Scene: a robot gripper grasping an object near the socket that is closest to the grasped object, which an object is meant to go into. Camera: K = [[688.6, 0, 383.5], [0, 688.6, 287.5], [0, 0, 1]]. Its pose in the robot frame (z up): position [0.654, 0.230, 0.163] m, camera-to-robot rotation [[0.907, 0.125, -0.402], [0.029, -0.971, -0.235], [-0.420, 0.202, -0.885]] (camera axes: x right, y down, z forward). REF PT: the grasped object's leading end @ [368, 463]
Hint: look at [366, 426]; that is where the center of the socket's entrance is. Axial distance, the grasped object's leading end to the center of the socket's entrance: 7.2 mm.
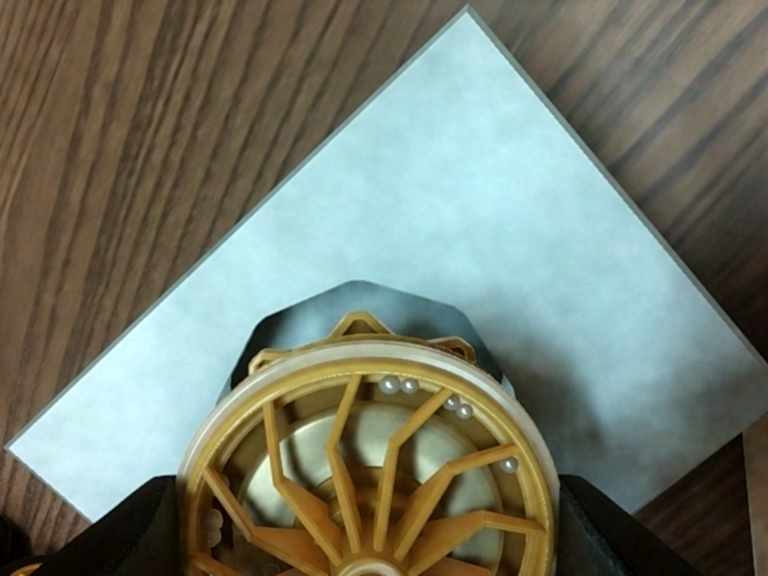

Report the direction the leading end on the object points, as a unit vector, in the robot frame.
[-0.43, -0.08, -0.90]
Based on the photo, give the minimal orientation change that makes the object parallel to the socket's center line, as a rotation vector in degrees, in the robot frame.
[4, 0, -2]
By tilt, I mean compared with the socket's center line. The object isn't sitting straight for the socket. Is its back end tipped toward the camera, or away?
Toward
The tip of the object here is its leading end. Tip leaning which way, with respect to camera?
Away from the camera.
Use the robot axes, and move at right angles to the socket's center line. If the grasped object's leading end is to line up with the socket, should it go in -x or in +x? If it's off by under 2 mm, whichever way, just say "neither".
neither
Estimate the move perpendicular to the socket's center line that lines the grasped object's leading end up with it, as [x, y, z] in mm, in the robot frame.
[-0.5, 3.2, 0.2]
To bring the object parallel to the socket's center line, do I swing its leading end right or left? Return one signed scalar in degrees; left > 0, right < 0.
0
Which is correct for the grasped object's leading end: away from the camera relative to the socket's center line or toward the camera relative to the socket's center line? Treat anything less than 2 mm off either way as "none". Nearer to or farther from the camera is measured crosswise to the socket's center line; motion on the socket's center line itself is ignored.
away
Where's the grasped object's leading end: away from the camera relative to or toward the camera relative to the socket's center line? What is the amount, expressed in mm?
away, 3 mm
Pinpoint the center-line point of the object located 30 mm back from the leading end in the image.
[366, 565]
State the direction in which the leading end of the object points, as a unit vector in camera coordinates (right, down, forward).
[-0.02, -0.15, 0.99]
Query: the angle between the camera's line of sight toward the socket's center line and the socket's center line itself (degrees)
25°
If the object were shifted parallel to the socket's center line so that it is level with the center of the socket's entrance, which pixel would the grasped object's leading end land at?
[368, 443]
